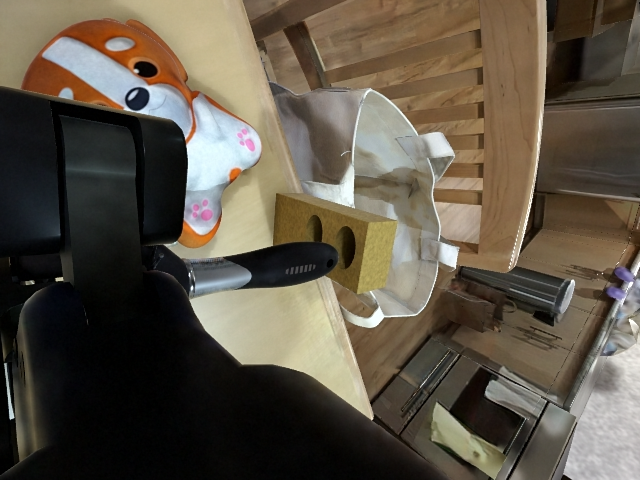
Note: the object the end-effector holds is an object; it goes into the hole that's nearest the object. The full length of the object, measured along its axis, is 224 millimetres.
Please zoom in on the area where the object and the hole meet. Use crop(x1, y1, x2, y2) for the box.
crop(160, 170, 390, 400)
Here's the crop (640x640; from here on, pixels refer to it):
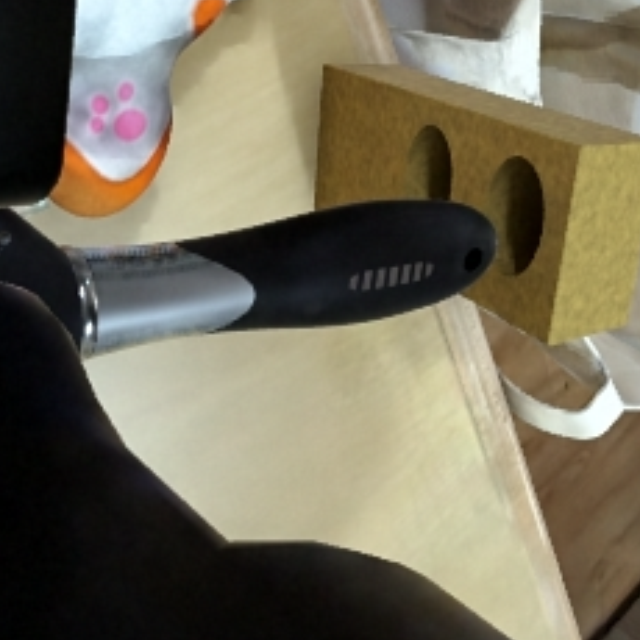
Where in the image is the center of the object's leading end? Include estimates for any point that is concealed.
(493, 243)
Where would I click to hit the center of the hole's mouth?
(512, 217)
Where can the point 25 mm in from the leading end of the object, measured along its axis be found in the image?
(422, 255)
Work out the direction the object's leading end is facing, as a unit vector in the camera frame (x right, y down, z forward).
[0.75, -0.08, 0.65]
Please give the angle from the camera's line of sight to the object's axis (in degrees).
46
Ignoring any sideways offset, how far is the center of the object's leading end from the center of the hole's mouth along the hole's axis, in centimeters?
0.68 cm
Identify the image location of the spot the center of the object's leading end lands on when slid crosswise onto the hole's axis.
(494, 219)
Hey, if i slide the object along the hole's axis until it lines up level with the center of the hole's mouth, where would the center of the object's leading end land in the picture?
(511, 240)
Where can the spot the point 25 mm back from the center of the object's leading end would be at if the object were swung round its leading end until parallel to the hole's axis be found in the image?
(420, 255)
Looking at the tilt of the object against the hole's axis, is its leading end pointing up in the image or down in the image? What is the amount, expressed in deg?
0°
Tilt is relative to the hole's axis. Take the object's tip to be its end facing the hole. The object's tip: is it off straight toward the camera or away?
Away, by 2°.
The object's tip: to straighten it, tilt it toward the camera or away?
Toward, by 2°.
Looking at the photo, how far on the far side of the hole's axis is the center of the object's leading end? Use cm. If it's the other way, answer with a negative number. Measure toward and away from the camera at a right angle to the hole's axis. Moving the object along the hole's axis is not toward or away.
+0.17
